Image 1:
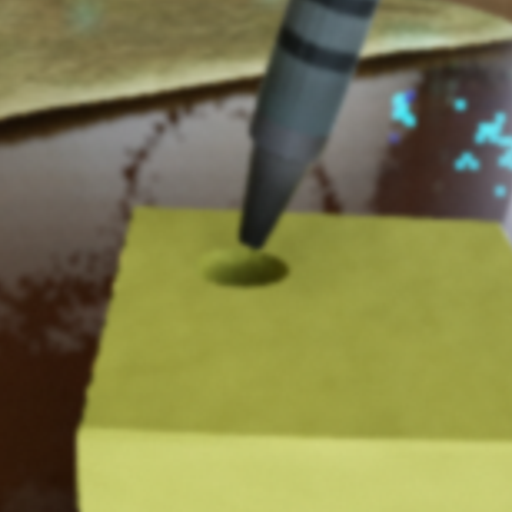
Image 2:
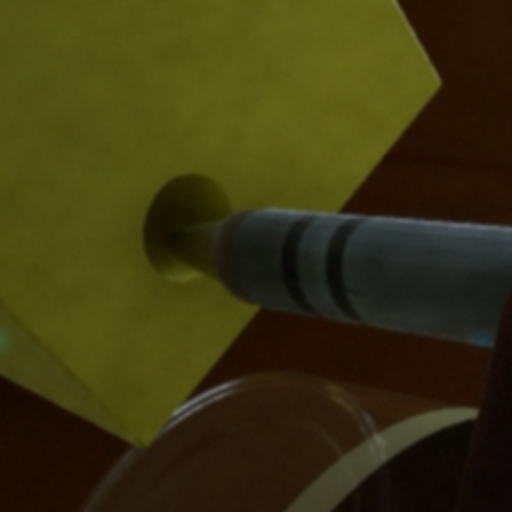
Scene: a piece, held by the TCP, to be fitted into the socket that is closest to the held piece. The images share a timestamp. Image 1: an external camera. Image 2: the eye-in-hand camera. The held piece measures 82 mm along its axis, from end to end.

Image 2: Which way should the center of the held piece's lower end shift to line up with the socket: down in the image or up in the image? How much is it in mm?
2 mm up

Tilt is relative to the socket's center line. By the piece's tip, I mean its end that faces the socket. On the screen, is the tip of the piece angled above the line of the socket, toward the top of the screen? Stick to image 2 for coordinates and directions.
No

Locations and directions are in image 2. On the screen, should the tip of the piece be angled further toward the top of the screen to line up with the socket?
Yes

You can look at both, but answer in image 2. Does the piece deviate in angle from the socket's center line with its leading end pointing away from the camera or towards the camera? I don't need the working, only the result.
away

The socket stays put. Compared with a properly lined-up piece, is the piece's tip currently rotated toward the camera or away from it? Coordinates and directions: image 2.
The tip is rotated 13° away from the camera.

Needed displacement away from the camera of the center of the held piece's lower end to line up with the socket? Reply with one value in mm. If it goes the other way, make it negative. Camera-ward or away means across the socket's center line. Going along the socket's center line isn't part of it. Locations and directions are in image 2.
2
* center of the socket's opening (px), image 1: [241, 267]
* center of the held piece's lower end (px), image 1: [249, 245]
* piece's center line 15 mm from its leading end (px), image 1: [295, 115]
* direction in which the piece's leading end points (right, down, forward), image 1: [-0.26, 0.85, 0.45]
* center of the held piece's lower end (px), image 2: [177, 245]
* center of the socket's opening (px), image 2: [189, 226]
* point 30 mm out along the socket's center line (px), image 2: [445, 324]
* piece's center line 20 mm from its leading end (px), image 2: [313, 259]
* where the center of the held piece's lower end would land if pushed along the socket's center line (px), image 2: [166, 240]
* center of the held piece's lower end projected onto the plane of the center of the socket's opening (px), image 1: [248, 258]

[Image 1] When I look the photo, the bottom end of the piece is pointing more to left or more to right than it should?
left
